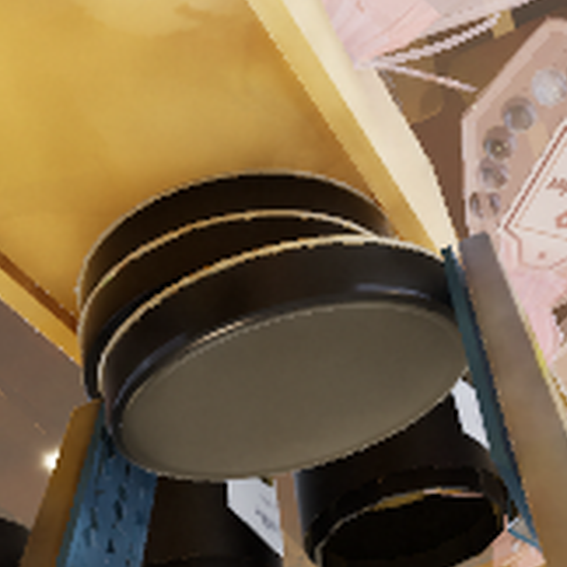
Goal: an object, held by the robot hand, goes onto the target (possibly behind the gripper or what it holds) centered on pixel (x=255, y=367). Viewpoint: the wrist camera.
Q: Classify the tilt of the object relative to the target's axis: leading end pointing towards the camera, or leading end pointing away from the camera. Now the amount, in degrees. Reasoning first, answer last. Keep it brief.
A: If it were straight, the object would be seen about 56° from end-on
It's seen about 63° from end-on
Its tail end leans 63 - 56 = 7° away from the camera, so its leading end points towards the camera
So: Towards, 7 degrees

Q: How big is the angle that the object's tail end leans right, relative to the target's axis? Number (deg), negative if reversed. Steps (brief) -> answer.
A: Leading end at (288, 344)
10 mm back along its center line: (300, 396)
If it were straight, that would be at (296, 393)
The difference has a component of 3.3 px right
At about 5.76 px/mm, that's 3.3 / 5.76 = 0.6 mm
Its tail end leans asin(0.6 / 10) = 3° that way, so its leading end points left
So: 3

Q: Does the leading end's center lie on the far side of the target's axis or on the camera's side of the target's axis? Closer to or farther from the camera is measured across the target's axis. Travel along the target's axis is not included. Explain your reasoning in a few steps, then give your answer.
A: Leading end at (288, 344), target at (255, 367)
Gap along the axis ≈ 7.0 mm
Pushed straight on, it lands at (283, 311)
Its miss has a component of 49.4 px towards the camera
Scale that way ≈ 3.09 px/mm
Offset = 49.4 / 3.09 = 16.0 mm
So: Camera's side
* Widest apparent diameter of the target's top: 337 px
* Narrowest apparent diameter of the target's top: 192 px
